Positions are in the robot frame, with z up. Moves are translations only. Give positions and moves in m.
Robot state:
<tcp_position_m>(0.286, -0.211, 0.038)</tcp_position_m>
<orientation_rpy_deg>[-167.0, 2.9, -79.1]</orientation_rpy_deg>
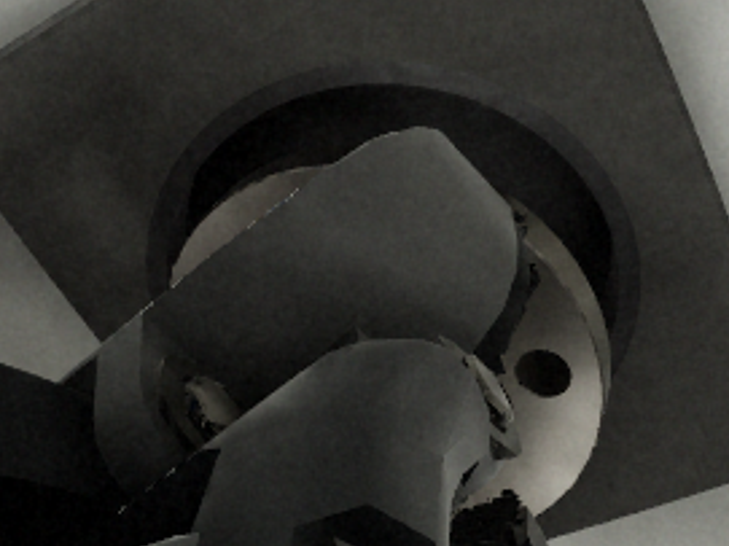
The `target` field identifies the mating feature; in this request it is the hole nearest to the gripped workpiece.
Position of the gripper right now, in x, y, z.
(0.286, -0.211, 0.038)
